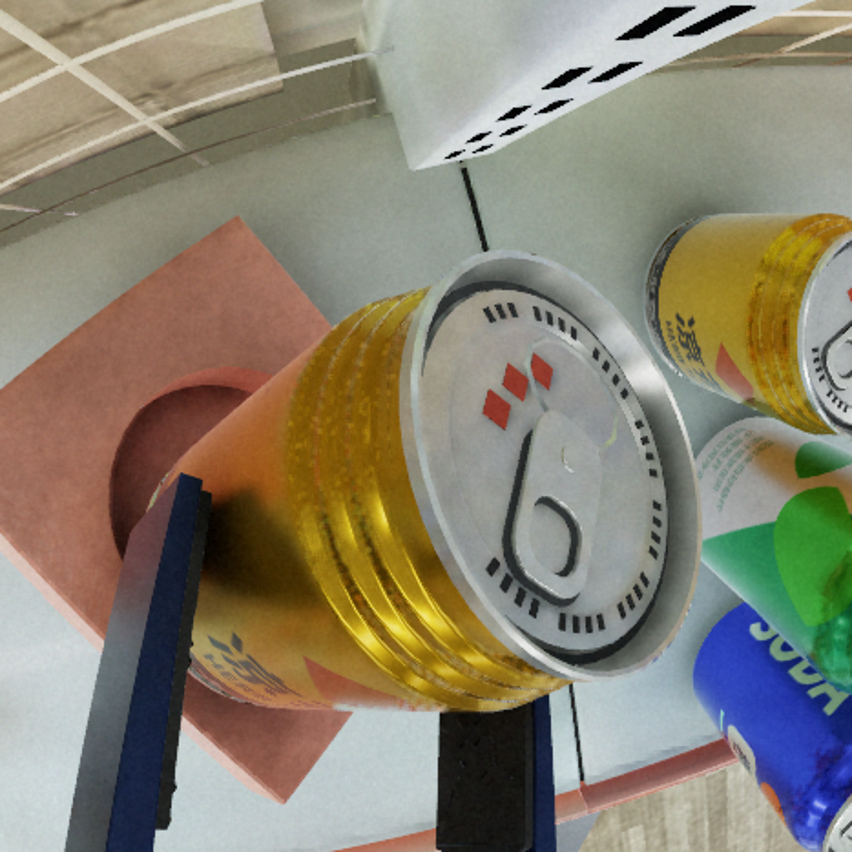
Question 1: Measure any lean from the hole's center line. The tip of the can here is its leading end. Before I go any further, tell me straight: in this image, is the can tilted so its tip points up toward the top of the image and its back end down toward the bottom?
No
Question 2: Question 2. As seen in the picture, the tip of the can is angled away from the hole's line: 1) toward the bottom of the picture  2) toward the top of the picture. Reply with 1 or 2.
1
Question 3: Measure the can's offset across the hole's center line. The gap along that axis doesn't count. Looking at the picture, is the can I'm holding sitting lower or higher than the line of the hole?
lower
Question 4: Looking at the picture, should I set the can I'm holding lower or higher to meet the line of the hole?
higher
